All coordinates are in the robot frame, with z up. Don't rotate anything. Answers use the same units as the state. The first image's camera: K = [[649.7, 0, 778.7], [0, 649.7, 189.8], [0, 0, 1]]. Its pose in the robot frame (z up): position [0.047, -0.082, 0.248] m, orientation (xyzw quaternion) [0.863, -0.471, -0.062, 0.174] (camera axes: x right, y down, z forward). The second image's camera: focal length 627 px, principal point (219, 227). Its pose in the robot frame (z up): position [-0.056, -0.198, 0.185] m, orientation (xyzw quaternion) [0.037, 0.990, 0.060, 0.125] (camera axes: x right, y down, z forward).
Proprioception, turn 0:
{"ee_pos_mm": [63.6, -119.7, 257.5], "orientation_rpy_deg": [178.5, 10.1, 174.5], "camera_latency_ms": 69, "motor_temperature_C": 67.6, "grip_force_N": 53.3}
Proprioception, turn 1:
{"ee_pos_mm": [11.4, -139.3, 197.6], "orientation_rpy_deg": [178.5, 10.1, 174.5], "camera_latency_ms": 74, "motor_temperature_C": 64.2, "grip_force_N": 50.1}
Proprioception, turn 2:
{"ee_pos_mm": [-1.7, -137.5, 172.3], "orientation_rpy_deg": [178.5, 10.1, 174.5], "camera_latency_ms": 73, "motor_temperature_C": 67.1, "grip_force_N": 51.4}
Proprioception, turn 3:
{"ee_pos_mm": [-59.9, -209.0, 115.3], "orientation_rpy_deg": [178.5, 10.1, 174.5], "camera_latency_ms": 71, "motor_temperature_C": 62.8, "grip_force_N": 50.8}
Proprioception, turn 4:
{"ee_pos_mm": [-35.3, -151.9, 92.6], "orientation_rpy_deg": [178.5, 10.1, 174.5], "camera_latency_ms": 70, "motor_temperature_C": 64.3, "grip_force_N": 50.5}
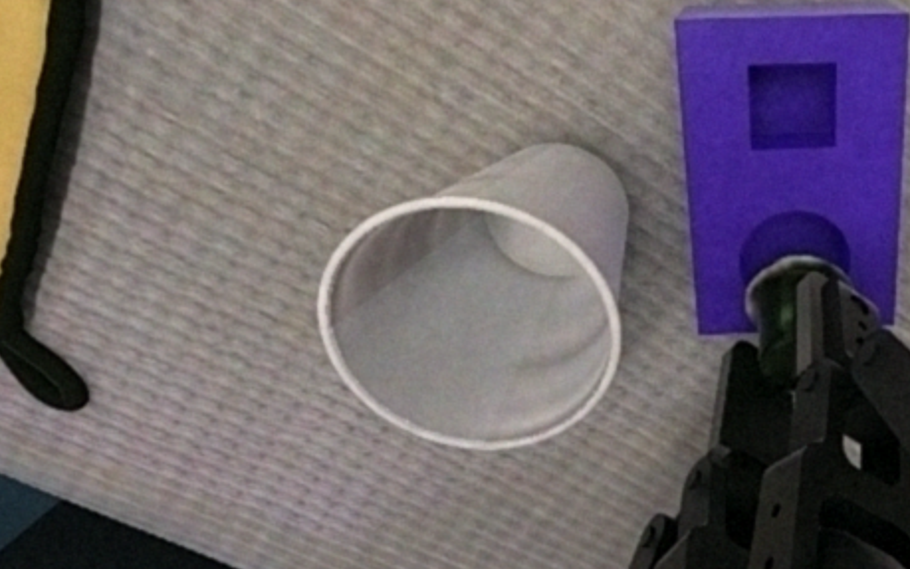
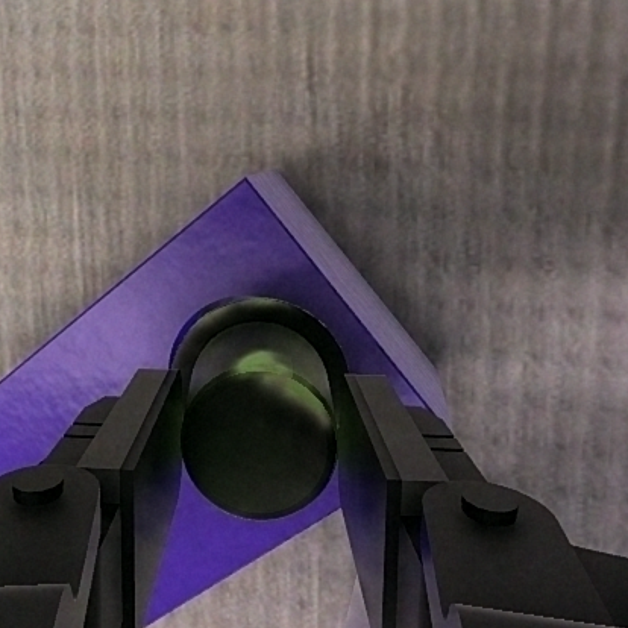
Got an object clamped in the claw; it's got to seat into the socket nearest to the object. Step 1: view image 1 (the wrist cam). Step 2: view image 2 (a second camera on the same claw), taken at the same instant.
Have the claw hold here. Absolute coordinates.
[-35.3, -151.9, 92.6]
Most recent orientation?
[178.5, 10.1, 174.5]
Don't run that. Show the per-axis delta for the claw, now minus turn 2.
[-33.6, -14.4, -79.7]
